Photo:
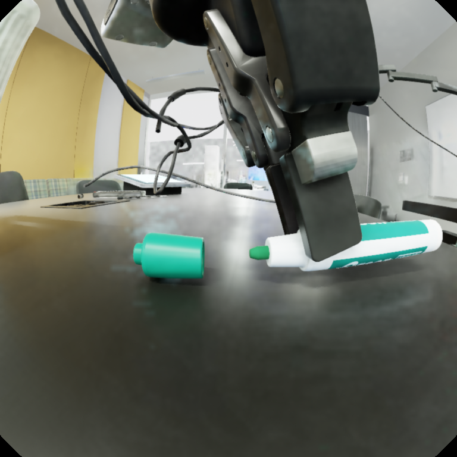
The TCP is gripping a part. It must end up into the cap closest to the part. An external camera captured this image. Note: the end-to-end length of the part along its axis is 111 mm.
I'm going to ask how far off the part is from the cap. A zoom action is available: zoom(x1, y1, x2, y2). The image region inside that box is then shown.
zoom(180, 190, 320, 330)
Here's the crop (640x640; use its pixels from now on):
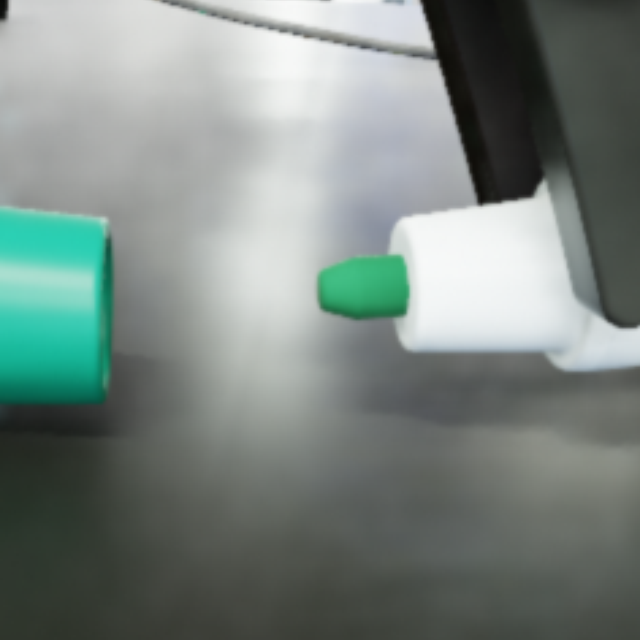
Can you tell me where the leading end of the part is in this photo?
(318, 290)
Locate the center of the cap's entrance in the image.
(106, 311)
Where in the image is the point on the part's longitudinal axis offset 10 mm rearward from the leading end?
(436, 282)
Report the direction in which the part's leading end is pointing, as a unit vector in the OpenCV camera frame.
[-1.00, 0.05, -0.05]
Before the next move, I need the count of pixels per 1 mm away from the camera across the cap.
0.9
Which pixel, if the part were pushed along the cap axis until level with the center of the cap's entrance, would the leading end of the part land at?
(103, 284)
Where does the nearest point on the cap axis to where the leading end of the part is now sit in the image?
(310, 317)
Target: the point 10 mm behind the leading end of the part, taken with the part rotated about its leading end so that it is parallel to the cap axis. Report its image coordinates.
(436, 292)
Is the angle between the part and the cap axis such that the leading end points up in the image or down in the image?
down
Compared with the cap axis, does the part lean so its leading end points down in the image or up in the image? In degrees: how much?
down, 5°
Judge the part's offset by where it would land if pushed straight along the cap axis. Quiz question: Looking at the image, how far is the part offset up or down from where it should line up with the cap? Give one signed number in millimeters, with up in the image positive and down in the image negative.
+2.2 mm
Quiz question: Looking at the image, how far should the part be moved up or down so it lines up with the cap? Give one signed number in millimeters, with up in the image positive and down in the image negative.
-2.2 mm
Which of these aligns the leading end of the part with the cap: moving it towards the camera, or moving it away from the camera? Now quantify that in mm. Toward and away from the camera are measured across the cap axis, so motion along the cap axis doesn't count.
Hard to tell from this view: somewhere between 1.0 mm away and 15.0 mm away. I'd look again from closer, or from another side.
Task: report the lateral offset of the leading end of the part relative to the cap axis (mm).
4.7 mm
